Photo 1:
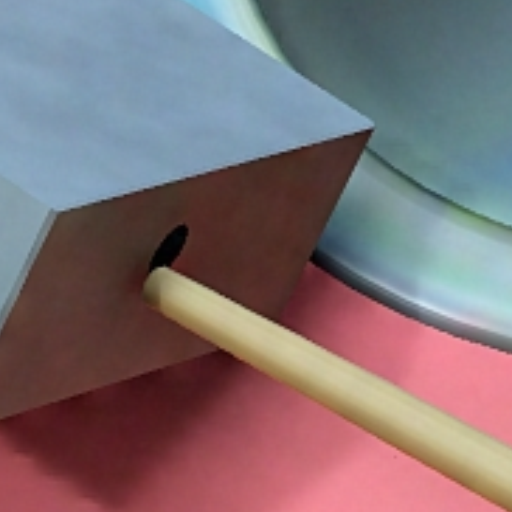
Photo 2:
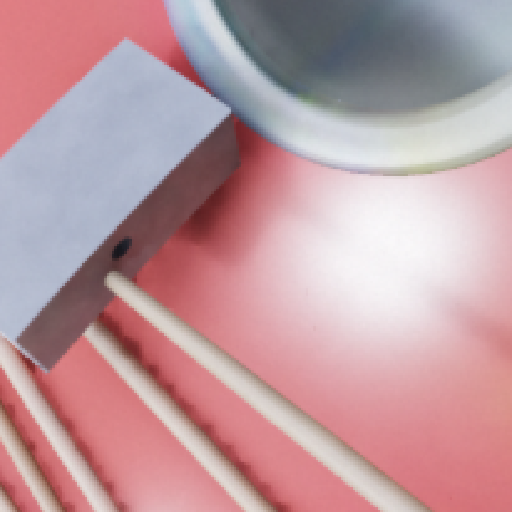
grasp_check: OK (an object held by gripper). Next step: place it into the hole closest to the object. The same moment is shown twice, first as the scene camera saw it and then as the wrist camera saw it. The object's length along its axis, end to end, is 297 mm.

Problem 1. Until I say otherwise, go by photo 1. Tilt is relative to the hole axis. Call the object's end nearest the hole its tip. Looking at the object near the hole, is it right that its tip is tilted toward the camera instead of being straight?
No
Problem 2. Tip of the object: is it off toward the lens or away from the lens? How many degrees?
Away from the lens, 2°
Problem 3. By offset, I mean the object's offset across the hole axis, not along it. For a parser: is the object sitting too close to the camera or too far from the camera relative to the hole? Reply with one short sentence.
It is too close to the camera.
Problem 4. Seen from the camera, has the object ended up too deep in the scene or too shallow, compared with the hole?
Too shallow
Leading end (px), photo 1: (150, 282)
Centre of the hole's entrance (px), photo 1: (168, 251)
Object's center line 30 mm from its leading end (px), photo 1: (401, 420)
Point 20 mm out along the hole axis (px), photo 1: (327, 356)
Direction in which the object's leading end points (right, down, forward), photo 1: [-0.82, -0.45, 0.36]
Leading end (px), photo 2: (110, 277)
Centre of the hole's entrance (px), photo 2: (121, 248)
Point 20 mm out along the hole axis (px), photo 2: (184, 298)
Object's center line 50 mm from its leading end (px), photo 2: (272, 404)
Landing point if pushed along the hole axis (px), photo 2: (103, 271)
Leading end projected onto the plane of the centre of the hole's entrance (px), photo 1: (132, 271)
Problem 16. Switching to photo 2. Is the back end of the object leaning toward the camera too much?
Yes
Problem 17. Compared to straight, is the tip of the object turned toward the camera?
No
